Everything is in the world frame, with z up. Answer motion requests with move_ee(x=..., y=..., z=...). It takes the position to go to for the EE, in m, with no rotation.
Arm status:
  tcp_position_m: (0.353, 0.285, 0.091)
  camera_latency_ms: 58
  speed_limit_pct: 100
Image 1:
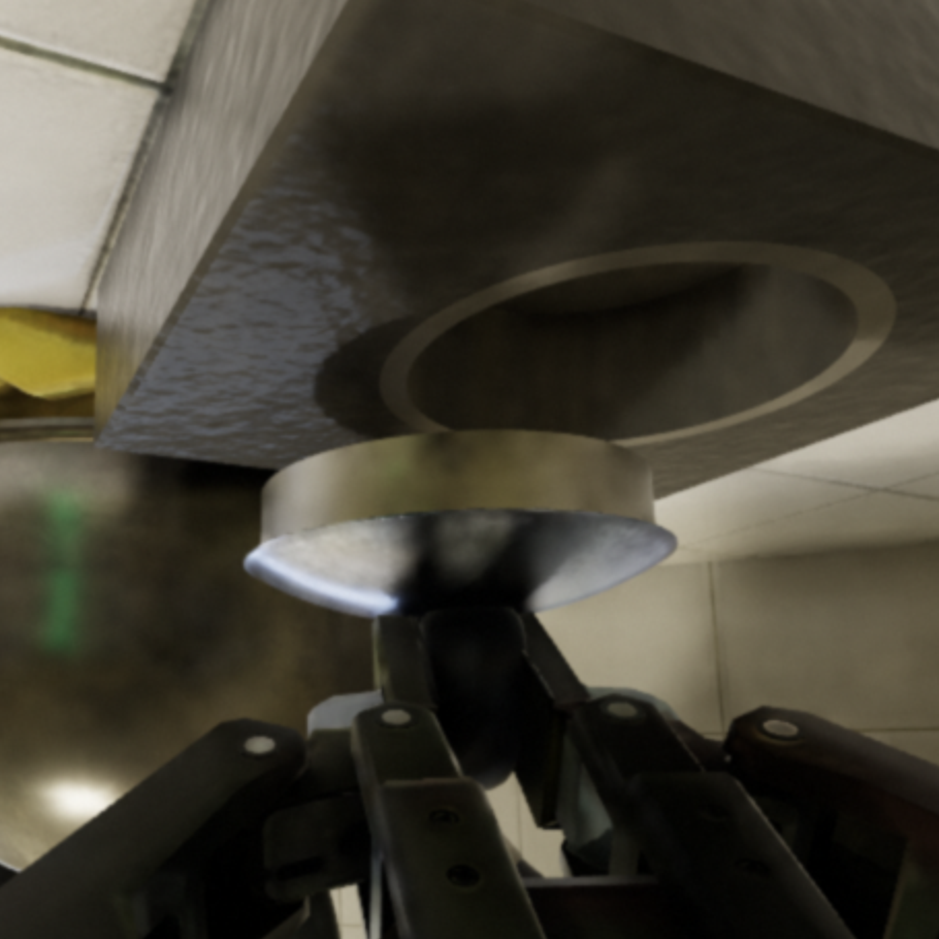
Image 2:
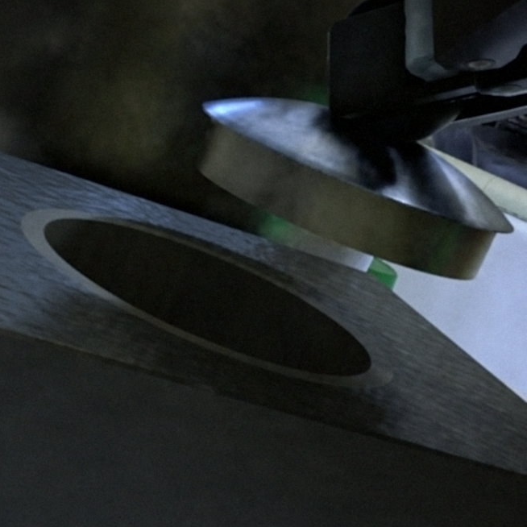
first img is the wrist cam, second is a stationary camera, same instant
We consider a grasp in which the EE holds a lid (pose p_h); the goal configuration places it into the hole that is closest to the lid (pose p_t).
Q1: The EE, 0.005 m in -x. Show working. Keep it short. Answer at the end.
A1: Now at (0.353, 0.285, 0.091)
Move by (-0.005, 0.000, 0.000)
x: 0.353 - 0.005 = 0.348
y: 0.285 + 0.000 = 0.285
z: 0.091 + 0.000 = 0.091
Final answer: move_ee(x=0.348, y=0.285, z=0.091)
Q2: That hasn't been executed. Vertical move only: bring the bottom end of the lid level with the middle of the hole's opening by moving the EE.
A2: move_ee(x=0.353, y=0.285, z=0.069)
